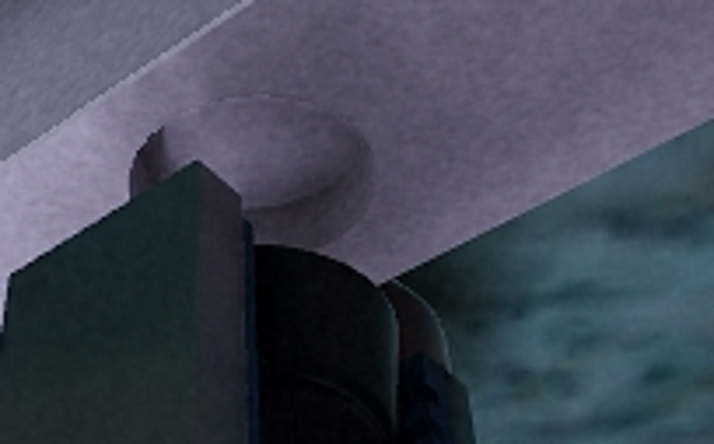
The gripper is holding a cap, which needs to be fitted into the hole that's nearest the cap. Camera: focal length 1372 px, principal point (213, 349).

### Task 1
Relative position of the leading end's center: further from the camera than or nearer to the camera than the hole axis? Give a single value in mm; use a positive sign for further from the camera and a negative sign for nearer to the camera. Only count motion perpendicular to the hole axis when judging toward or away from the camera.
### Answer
-2.0

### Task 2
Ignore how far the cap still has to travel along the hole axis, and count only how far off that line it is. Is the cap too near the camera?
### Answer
Yes
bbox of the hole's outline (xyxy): [128, 95, 377, 264]
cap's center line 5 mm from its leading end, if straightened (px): (264, 370)
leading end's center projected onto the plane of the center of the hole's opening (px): (253, 173)
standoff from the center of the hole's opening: 20.1 mm
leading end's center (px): (262, 327)
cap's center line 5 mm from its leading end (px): (260, 370)
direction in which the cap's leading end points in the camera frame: [0.06, -0.82, 0.58]

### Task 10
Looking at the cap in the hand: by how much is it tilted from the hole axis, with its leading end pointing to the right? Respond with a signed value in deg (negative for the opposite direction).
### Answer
5

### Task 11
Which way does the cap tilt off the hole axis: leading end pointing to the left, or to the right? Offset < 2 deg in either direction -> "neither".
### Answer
right
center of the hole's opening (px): (253, 186)
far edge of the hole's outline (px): (257, 263)
